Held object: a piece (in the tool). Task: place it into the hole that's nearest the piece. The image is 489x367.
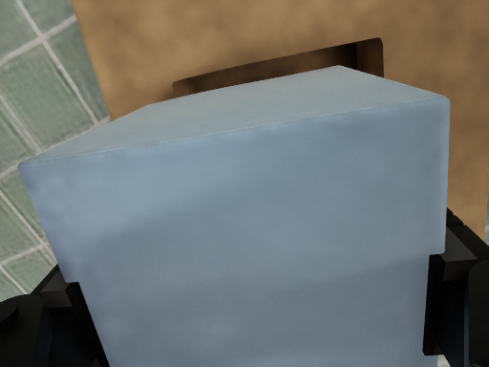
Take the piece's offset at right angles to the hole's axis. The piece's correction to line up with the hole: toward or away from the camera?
Toward
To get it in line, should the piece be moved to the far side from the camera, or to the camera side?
To the camera side, 4.7 mm.
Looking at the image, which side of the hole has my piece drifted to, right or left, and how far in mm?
Left, 12.1 mm
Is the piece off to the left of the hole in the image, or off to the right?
It's off to the left.
